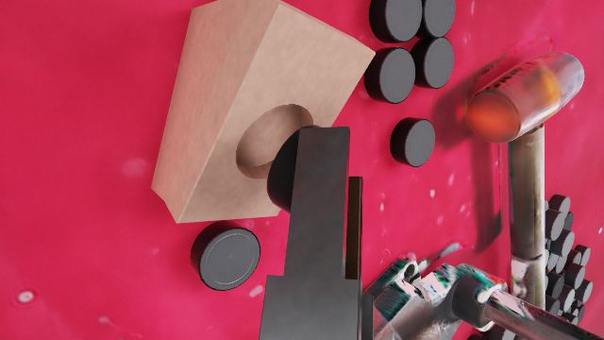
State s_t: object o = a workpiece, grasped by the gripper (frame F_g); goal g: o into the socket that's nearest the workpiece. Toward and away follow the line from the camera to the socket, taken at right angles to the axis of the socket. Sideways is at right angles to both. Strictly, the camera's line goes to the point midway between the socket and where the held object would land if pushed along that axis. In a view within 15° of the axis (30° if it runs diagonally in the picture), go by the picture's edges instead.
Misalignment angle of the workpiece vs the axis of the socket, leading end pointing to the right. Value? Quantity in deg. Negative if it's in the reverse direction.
-16

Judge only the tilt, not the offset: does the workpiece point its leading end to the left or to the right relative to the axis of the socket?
Left

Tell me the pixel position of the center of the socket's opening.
(276, 143)

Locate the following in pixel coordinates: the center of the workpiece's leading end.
(295, 164)

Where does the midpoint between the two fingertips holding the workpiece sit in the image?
(335, 159)

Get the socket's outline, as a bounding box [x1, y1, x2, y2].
[235, 104, 313, 179]

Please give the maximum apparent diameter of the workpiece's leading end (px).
89 px

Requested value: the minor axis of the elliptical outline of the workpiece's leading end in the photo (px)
39 px

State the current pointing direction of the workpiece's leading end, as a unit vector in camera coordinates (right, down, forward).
[-0.79, -0.45, 0.42]

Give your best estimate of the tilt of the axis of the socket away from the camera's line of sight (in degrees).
51°

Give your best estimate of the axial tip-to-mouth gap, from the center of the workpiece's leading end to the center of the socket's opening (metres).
0.0138 m

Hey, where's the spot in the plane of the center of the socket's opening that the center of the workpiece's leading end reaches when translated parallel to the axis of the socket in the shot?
(276, 143)
